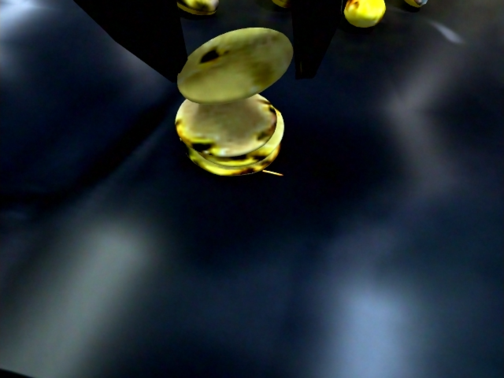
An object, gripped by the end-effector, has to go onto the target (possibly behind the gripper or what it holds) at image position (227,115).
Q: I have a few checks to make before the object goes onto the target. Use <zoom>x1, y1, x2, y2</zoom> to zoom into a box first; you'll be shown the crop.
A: <zoom>110, 10, 310, 210</zoom>
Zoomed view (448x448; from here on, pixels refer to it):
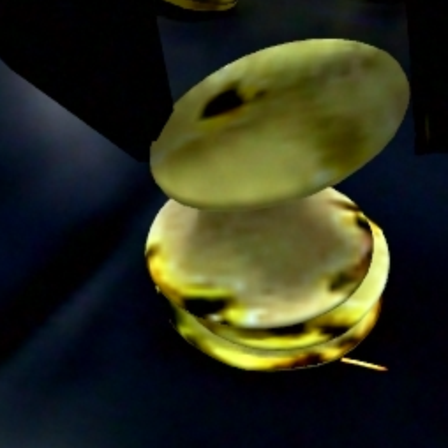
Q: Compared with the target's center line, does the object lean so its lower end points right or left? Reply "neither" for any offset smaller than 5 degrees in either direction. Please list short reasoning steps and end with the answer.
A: Lower end at (278, 132)
10 mm back along its center line: (252, 48)
If it were straight, that would be at (278, 46)
The difference has a component of 26.2 px left
At about 9.11 px/mm, that's 26.2 / 9.11 = 2.9 mm
Its rear end leans asin(2.9 / 10) = 17° that way, so its lower end points right
Answer: right
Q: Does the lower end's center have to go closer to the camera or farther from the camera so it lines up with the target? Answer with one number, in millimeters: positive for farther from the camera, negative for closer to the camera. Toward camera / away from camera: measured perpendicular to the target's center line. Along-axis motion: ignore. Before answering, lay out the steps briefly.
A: Lower end at (278, 132), target at (262, 235)
Gap along the axis ≈ 15.7 mm
Pushed straight on, it lands at (279, 231)
Its miss has a component of 4.5 px farther from the camera
Scale that way ≈ 4.62 px/mm
Offset = 4.5 / 4.62 = 1.0 mm
Answer: -1.0
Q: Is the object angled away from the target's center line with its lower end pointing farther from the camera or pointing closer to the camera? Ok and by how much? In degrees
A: 3 degrees closer
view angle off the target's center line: 49 degrees
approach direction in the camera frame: [-0.05, 0.53, 0.85]
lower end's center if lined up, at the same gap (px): (258, 137)
